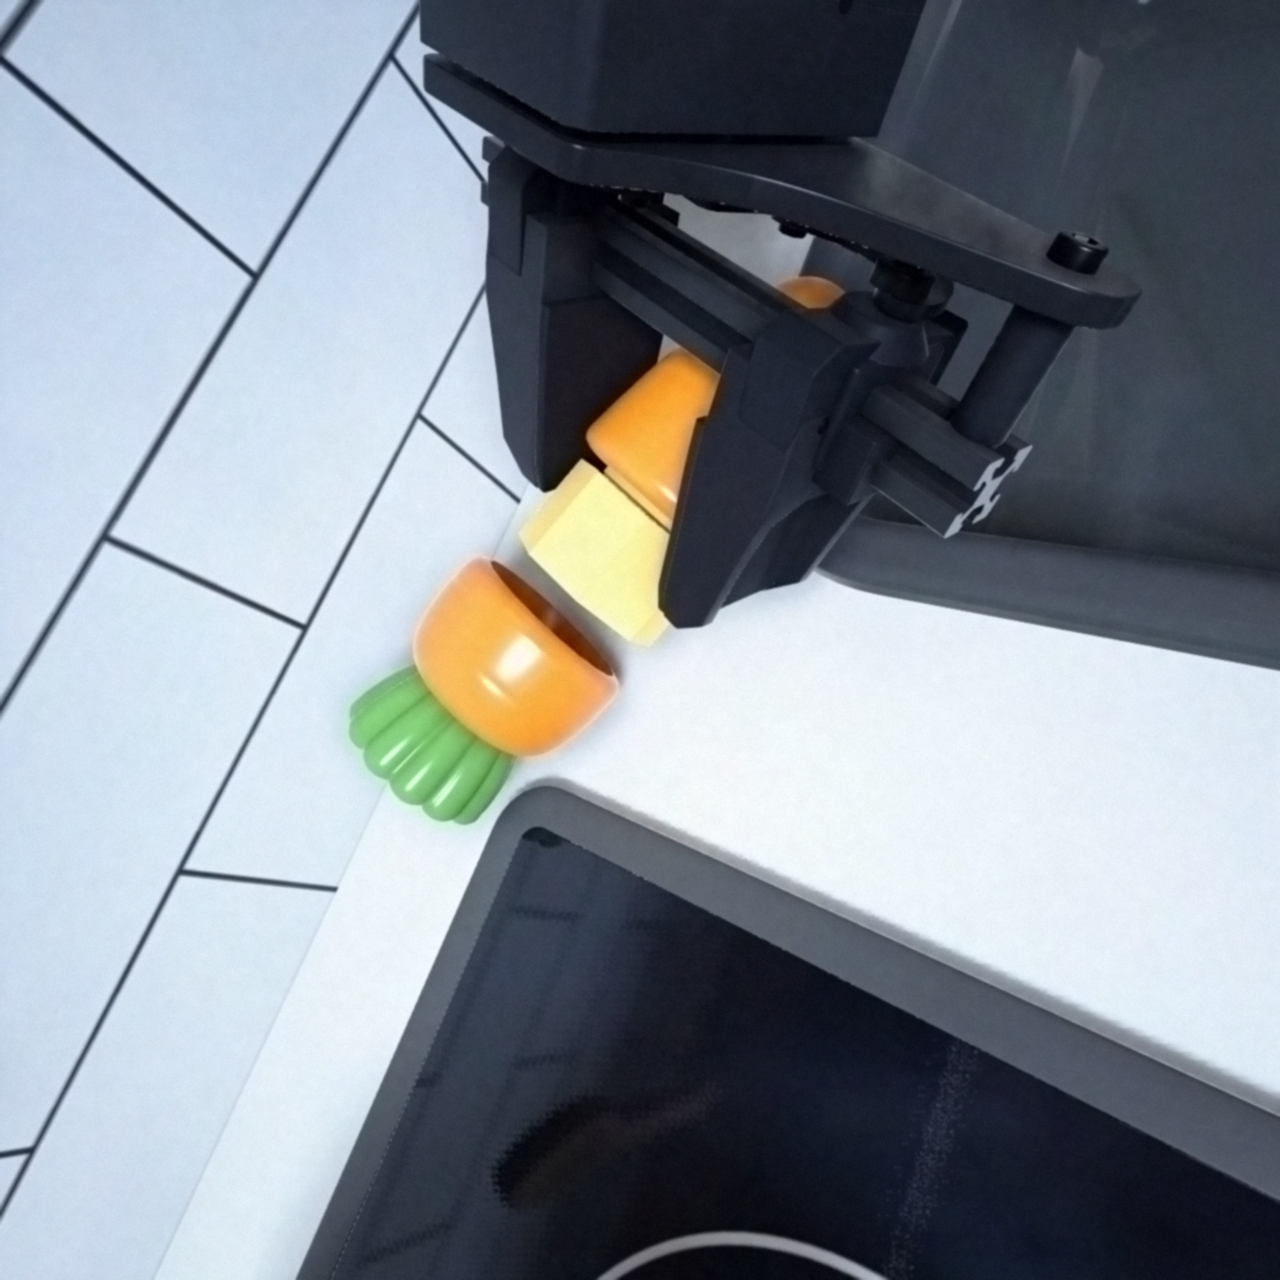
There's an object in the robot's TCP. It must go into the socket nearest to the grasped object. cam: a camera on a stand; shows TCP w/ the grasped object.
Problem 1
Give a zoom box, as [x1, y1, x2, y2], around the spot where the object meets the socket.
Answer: [370, 430, 690, 750]
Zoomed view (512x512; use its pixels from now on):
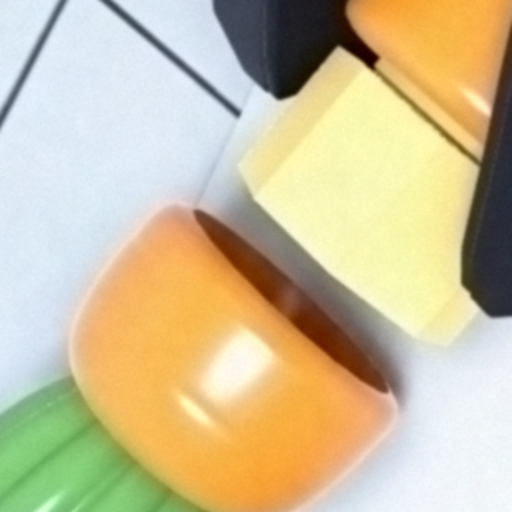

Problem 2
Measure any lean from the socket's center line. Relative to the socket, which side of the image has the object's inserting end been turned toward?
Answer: Right

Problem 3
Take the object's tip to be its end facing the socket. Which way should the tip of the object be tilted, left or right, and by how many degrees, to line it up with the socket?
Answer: Left, 2.5 degrees

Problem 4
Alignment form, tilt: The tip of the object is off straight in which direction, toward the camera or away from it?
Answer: The tip is off straight by 4.3° away from the camera.

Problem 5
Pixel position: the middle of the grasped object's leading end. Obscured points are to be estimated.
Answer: [343, 257]

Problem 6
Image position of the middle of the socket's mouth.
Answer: [293, 302]

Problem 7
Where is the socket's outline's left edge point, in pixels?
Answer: [194, 208]

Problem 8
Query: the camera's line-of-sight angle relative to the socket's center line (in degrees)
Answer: 83.2°

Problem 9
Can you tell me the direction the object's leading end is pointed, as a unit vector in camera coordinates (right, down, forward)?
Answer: [-0.66, 0.74, 0.14]

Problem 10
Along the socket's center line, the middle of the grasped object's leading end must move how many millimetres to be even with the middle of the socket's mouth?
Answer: 8 mm

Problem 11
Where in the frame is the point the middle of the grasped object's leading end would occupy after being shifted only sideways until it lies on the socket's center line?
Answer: [339, 253]

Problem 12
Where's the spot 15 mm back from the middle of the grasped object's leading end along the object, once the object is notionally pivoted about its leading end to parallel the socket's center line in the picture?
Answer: [434, 162]

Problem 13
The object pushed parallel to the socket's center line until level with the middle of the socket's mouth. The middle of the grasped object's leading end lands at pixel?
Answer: [296, 306]
